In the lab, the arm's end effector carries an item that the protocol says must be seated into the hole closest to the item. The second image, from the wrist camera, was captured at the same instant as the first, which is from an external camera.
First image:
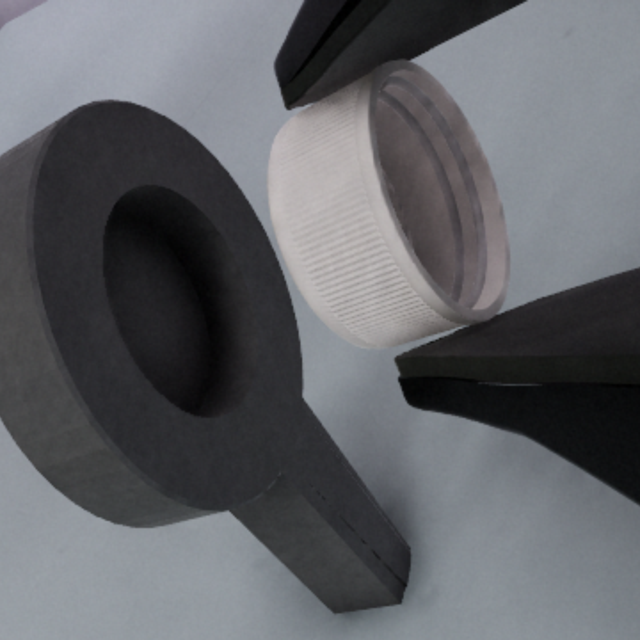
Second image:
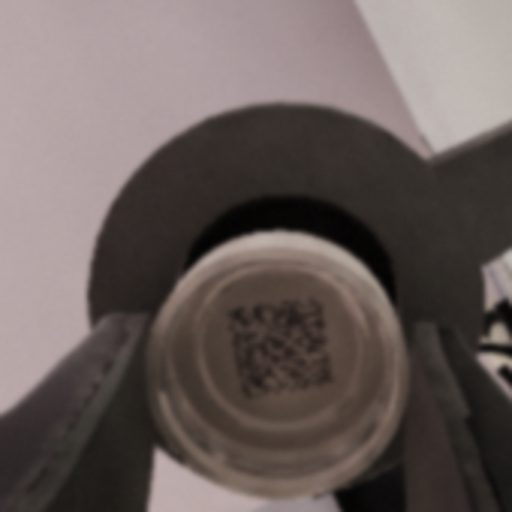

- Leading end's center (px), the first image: (336, 234)
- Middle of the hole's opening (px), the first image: (185, 300)
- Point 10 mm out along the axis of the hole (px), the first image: (247, 274)
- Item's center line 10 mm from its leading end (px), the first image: (412, 202)
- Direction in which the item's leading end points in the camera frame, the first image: [-0.69, 0.23, 0.68]
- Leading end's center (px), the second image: (281, 345)
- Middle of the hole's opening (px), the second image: (287, 309)
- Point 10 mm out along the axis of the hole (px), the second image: (286, 323)
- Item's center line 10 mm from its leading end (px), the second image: (278, 368)
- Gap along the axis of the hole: 23.2 mm
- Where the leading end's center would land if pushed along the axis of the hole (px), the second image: (285, 310)
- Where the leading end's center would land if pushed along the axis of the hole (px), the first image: (184, 297)
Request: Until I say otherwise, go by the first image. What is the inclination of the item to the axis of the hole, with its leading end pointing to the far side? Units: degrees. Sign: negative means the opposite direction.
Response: 3
